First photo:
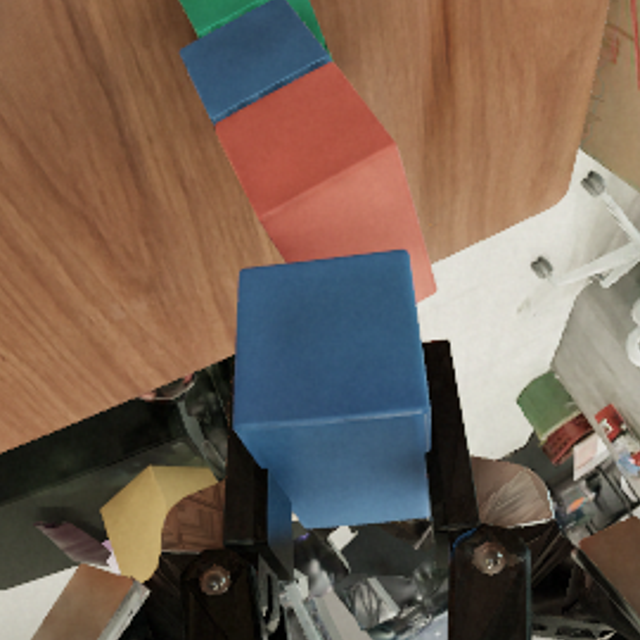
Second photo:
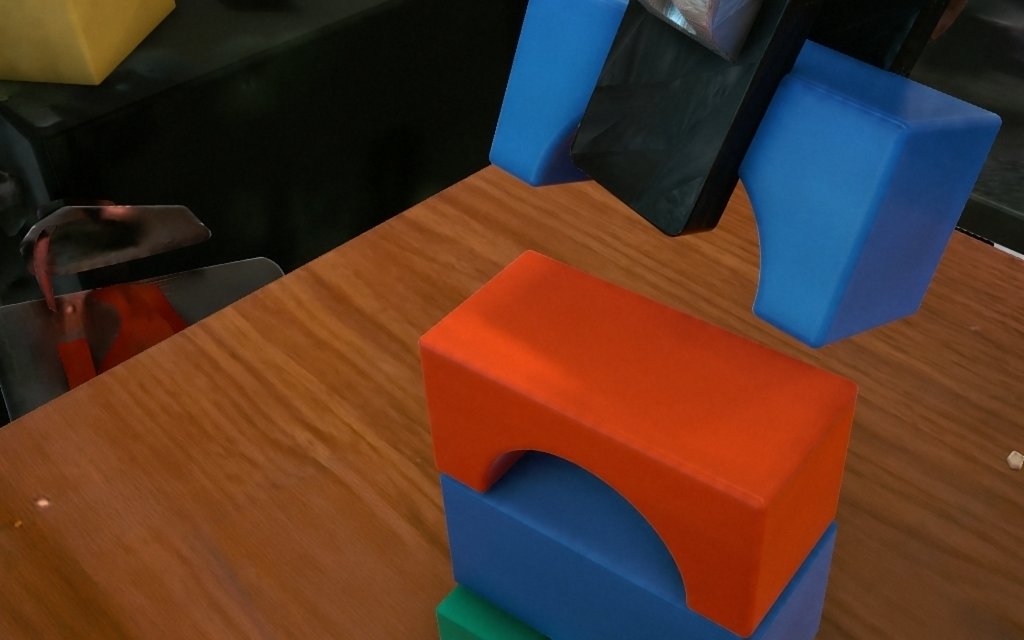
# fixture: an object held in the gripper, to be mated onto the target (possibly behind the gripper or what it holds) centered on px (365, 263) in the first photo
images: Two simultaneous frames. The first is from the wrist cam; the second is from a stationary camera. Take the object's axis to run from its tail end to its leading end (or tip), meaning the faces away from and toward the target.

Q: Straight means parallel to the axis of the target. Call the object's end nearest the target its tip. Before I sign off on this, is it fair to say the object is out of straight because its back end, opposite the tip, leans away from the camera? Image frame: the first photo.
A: No
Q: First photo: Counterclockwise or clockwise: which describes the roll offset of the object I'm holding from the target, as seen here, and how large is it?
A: Clockwise, 8°.
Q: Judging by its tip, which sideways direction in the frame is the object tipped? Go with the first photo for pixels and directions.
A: Right
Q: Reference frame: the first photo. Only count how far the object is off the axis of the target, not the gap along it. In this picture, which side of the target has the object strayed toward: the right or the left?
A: It has strayed toward the left.
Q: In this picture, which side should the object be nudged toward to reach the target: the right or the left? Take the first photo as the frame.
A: It should be nudged toward the right.
